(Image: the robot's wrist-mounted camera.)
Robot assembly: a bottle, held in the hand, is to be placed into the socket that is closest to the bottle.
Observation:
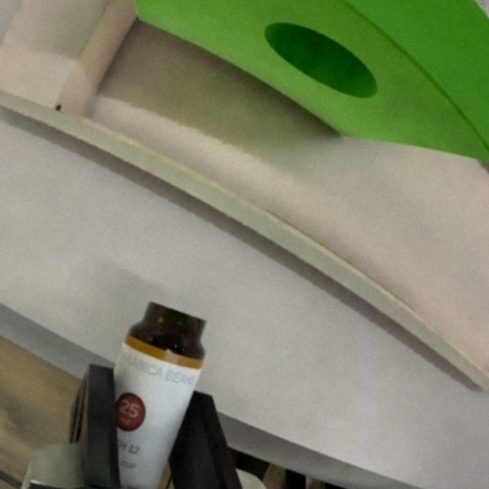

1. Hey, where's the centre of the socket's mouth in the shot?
(320, 61)
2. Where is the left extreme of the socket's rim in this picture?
(264, 32)
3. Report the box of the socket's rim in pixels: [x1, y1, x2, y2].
[264, 22, 377, 97]
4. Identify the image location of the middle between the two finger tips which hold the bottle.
(143, 402)
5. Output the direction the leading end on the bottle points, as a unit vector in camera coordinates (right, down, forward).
[0.33, -0.94, 0.01]
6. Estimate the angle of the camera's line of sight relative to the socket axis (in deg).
68.1
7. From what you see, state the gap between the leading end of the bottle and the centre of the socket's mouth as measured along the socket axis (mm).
76
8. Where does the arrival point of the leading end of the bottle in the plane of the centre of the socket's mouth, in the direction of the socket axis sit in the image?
(316, 75)
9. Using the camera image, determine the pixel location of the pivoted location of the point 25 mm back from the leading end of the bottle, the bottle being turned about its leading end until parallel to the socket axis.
(143, 371)
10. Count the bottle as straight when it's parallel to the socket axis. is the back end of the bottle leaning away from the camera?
no
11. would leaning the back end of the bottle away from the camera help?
yes
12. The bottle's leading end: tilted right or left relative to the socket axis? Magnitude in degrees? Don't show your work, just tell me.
10.5° left
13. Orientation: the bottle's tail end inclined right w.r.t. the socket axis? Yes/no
yes
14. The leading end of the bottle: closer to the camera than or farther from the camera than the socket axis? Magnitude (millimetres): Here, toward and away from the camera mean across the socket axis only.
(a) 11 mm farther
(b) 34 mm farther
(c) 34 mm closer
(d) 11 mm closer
a
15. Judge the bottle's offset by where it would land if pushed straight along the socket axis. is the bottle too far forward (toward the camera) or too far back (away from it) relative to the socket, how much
too far back, 11 mm
